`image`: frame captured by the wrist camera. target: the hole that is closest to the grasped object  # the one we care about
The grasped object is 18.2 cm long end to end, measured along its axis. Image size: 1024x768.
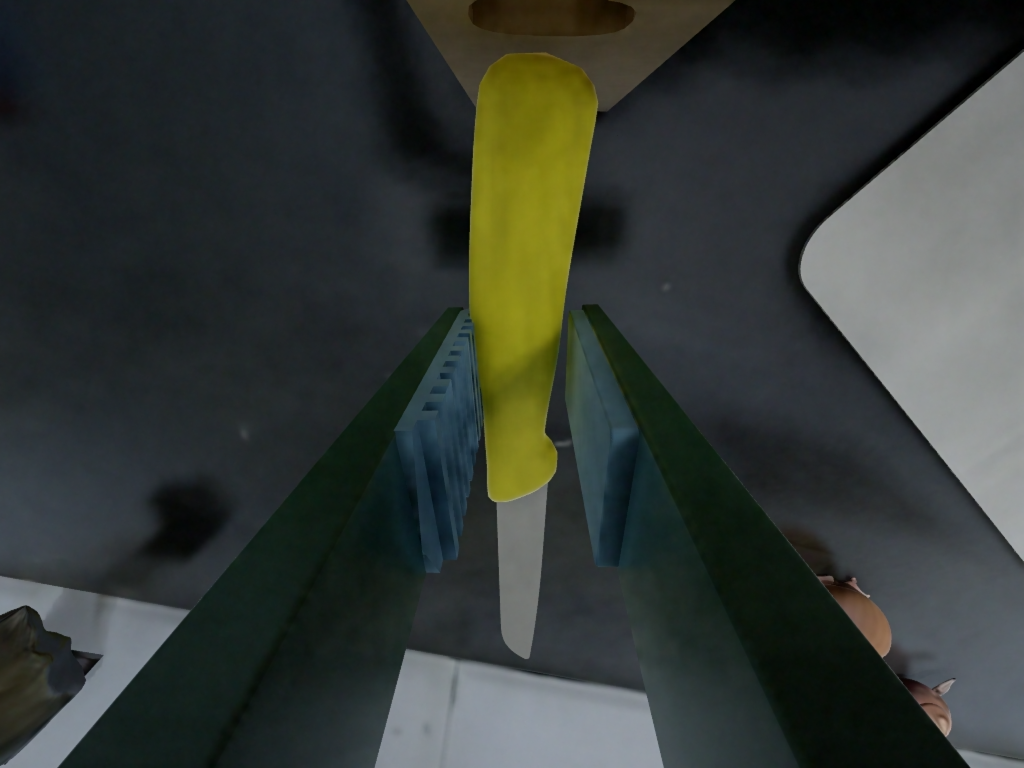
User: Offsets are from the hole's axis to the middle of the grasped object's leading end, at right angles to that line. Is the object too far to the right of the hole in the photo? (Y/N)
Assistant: N

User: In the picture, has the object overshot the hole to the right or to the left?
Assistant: It has overshot to the left.

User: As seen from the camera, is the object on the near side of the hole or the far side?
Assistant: far
